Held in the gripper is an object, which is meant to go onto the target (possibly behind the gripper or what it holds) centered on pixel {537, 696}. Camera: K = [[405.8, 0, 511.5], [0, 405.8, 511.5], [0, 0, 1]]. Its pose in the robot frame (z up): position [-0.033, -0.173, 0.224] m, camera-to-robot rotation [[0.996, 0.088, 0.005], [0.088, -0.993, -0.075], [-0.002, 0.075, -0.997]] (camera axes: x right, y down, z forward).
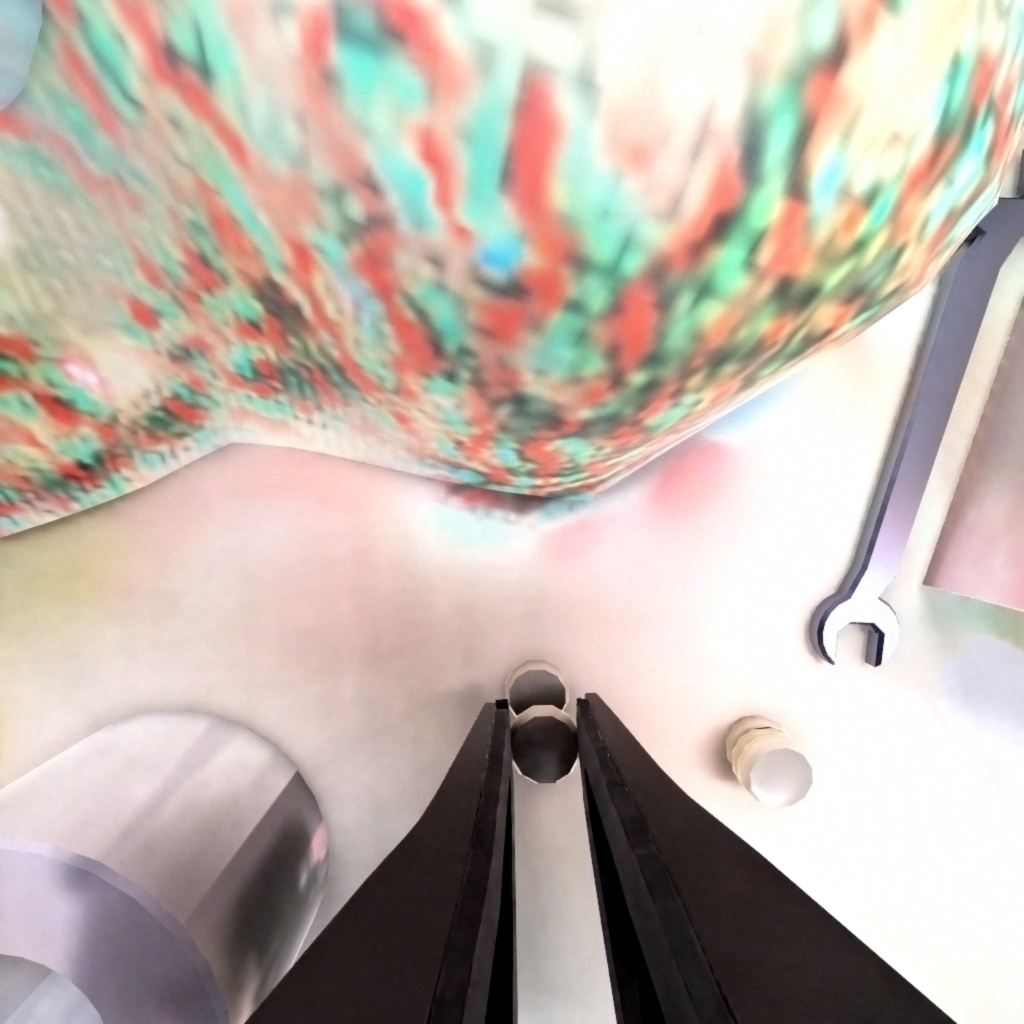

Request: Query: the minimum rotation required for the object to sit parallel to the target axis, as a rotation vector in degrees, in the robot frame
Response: [8, 2, 0]
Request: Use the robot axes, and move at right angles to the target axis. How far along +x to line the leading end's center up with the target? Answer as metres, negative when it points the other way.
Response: -0.001
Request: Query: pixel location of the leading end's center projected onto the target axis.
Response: [539, 716]
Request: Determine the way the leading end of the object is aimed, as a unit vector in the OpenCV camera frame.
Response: [0.03, 0.07, 1.00]
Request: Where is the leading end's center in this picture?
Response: [543, 739]
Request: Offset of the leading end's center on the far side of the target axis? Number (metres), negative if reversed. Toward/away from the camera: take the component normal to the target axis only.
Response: 0.005
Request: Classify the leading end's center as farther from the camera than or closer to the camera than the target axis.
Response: farther
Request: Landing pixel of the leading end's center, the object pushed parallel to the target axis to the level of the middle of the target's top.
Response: [541, 717]
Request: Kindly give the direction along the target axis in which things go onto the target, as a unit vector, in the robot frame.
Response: [0.00, 0.00, -1.00]
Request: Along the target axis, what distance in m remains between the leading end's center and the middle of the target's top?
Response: 0.009 m
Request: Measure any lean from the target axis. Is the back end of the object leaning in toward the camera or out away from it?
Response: toward
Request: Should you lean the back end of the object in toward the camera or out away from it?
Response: away
